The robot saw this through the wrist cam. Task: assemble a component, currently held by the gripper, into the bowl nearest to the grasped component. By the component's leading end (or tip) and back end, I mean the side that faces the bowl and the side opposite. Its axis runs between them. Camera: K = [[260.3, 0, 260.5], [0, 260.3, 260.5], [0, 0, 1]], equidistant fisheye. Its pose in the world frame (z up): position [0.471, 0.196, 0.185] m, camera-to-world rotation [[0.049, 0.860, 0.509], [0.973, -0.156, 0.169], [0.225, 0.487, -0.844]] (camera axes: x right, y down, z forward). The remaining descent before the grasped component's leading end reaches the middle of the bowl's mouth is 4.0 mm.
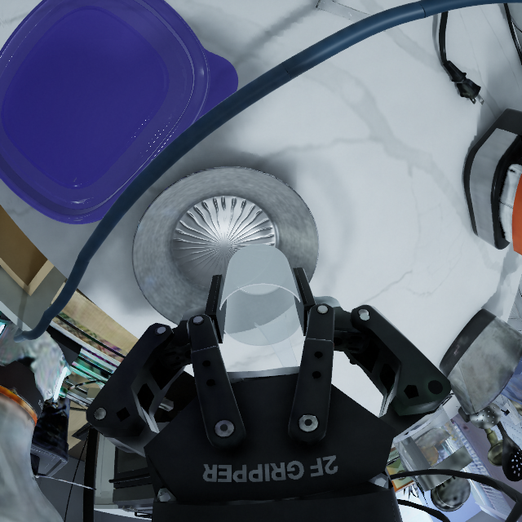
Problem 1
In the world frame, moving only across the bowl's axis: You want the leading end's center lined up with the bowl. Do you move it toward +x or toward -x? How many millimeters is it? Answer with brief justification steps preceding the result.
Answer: Move to the right ≈ -18.4 mm, along [-0.19, 0.98, 0.00]
Move away from the viewer ≈ -9.4 mm, along [0.98, 0.19, 0.00]
x: -18.4 × -0.19 + -9.4 × 0.98 = -5.7 mm
So: 5.7 mm -x
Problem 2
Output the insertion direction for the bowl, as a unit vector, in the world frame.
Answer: [0.00, 0.00, -1.00]
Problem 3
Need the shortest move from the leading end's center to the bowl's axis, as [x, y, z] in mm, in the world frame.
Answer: [-5.8, -19.8, 0.0]
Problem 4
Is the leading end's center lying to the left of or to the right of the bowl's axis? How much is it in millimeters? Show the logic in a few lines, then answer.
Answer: Leading end at (258, 270), bowl at (228, 265)
Gap along the axis ≈ 4.0 mm
Pushed straight in, it lands at (257, 267)
Its miss has a component of 26.3 px to the right
Scale that way ≈ 1.43 px/mm
Offset = 26.3 / 1.43 = 18.4 mm
So: 18.4 mm right
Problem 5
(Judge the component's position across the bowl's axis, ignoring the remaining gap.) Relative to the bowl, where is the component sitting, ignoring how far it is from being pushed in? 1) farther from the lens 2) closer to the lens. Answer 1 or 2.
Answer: 1
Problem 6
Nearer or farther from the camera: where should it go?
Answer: nearer
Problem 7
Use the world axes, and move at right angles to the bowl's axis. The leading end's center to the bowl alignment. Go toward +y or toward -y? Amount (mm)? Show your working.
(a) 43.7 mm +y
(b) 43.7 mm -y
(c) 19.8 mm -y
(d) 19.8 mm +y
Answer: Move to the right ≈ -18.4 mm, along [-0.19, 0.98, 0.00]
Move away from the viewer ≈ -9.4 mm, along [0.98, 0.19, 0.00]
y: -18.4 × 0.98 + -9.4 × 0.19 = -19.8 mm
So: c
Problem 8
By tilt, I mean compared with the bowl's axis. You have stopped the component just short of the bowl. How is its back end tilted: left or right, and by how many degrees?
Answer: Left, 11°
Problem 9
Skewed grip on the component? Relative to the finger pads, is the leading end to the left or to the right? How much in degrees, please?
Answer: 0 degrees
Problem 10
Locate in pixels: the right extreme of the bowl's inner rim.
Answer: (317, 235)
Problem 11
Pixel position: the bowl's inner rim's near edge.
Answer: (197, 173)
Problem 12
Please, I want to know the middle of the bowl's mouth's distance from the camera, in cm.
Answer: 18.0 cm
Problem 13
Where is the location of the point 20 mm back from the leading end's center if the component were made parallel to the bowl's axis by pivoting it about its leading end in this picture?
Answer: (265, 286)
